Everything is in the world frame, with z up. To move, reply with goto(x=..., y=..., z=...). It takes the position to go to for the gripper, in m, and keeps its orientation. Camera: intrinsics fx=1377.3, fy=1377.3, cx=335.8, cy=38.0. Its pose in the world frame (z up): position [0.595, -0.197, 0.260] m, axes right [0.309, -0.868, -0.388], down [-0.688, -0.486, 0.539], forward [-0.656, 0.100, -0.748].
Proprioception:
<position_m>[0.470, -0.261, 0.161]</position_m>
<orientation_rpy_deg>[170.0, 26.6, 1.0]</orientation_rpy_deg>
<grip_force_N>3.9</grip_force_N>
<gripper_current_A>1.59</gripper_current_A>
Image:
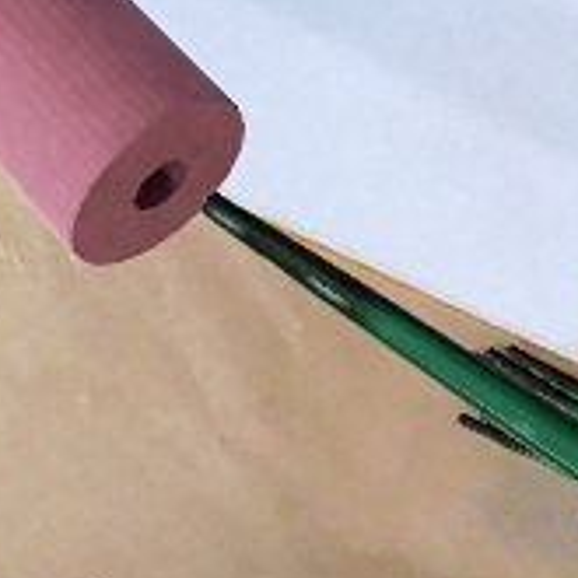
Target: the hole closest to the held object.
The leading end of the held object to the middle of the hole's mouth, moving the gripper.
goto(x=0.466, y=-0.255, z=0.159)
